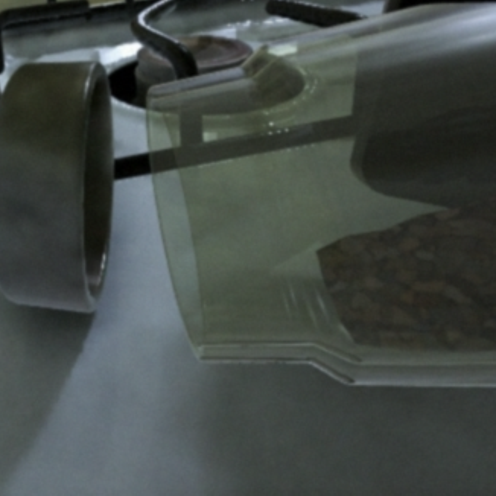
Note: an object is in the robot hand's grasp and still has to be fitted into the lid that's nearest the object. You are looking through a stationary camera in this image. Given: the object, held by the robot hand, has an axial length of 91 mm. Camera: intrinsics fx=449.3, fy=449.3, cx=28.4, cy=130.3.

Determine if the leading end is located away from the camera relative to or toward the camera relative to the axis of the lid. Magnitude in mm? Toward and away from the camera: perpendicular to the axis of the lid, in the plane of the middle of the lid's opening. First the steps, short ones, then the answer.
Leading end at [176, 215], lid at [101, 183]
Gap along the axis ≈ 12.5 mm
Pushed straight in, it lands at [90, 209]
Its miss has a component of 9.7 px toward the camera
Scale that way ≈ 0.81 px/mm
Offset = 9.7 / 0.81 = 12.0 mm
=> Toward, 12.0 mm
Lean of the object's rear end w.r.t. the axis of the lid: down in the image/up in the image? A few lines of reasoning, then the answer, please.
Leading end at [176, 215]
30 mm back along its center line: [434, 183]
If it were straight, that would be at [427, 231]
The difference has a component of 47.5 px up in the image
At about 8.24 px/mm, that's 47.5 / 8.24 = 5.8 mm
Its rear end leans asin(5.8 / 30) = 11° that way, so its leading end points down in the image
=> Up
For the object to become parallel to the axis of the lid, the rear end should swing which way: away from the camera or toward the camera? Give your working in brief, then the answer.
If it were straight, the object would be seen about 92° from end-on
It's seen about 84° from end-on
Its rear end leans 92 - 84 = 8° toward the camera, so its leading end points away from the camera
=> Away
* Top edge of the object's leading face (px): [153, 90]
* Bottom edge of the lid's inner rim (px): [97, 295]
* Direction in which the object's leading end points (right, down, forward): [-0.91, 0.20, 0.37]
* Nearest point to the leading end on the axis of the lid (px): [174, 186]
